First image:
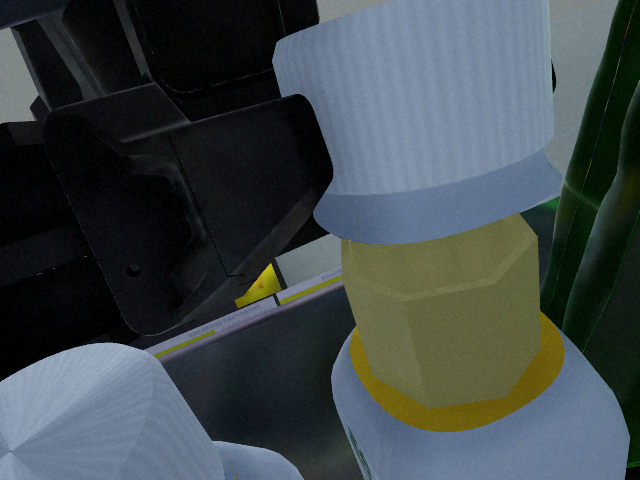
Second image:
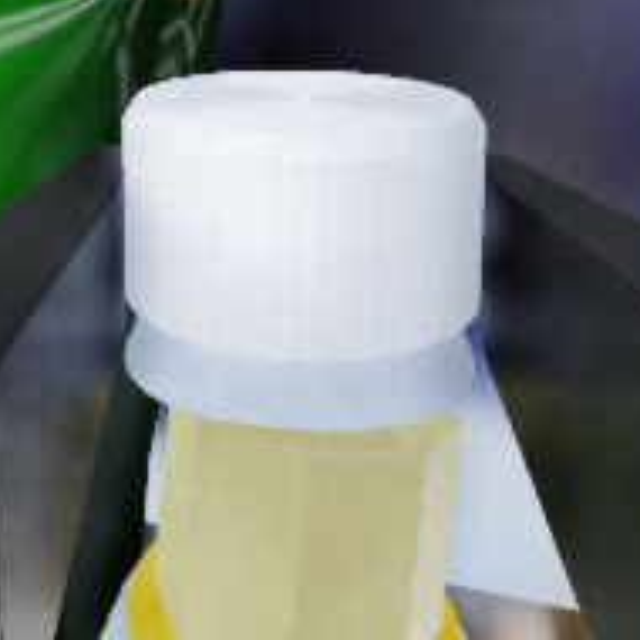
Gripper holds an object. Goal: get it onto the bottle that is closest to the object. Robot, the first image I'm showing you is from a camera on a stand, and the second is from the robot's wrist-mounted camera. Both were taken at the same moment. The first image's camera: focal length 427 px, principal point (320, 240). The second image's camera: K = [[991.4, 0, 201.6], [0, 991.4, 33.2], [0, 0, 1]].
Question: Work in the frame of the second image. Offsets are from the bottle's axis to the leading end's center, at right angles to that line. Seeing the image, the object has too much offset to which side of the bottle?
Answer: The left

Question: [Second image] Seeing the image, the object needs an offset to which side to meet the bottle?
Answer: The right

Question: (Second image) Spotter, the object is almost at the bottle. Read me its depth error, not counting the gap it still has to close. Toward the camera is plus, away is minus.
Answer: +2.7 mm

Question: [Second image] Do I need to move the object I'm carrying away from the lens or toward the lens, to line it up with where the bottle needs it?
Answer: I need to move it away from the lens.

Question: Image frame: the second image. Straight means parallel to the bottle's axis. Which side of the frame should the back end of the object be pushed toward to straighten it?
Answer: Right

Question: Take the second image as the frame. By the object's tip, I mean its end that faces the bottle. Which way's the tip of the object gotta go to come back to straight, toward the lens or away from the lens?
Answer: Toward

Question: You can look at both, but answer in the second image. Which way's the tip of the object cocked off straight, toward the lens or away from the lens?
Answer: Away
